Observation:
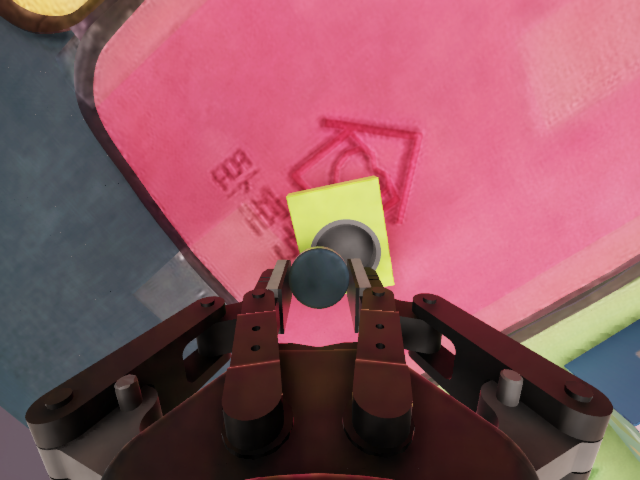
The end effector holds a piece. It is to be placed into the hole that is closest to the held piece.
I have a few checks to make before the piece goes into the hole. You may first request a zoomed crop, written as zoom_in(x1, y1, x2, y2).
zoom_in(230, 180, 420, 370)
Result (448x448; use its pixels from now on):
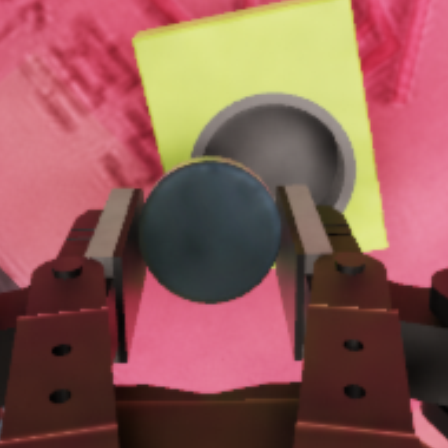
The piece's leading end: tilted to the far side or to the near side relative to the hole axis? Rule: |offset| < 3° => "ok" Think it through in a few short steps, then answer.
If it were straight, the piece would be seen about 23° from end-on
It's seen about 7° from end-on
Its tail end leans 23 - 7 = 16° to the near side, so its leading end points to the far side
Final answer: Far side
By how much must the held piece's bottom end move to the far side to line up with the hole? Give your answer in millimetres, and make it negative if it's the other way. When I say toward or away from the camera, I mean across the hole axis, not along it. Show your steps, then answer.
Leading end at (210, 223), hole at (272, 174)
Gap along the axis ≈ 10.3 mm
Pushed straight in, it lands at (211, 206)
Its miss has a component of 28.7 px to the far side
Scale that way ≈ 3.78 px/mm
Offset = 28.7 / 3.78 = 7.6 mm
Final answer: -7.6
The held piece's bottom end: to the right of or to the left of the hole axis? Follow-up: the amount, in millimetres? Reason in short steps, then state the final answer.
Leading end at (210, 223), hole at (272, 174)
Gap along the axis ≈ 10.3 mm
Pushed straight in, it lands at (211, 206)
Its miss has a component of 63.2 px left
Scale that way ≈ 4.02 px/mm
Offset = 63.2 / 4.02 = 15.7 mm
Final answer: Left, 15.7 mm
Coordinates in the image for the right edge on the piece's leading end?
(277, 218)
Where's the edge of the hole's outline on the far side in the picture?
(275, 240)
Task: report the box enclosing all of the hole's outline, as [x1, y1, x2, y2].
[200, 104, 344, 240]
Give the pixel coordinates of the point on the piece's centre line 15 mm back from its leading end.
(209, 231)
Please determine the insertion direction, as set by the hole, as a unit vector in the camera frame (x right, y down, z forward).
[0.02, -0.28, 0.96]
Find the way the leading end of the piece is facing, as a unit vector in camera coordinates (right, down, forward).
[0.00, -0.01, 1.00]
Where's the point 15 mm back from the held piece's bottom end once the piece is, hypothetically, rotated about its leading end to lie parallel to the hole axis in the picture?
(208, 250)
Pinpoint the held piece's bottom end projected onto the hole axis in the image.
(275, 188)
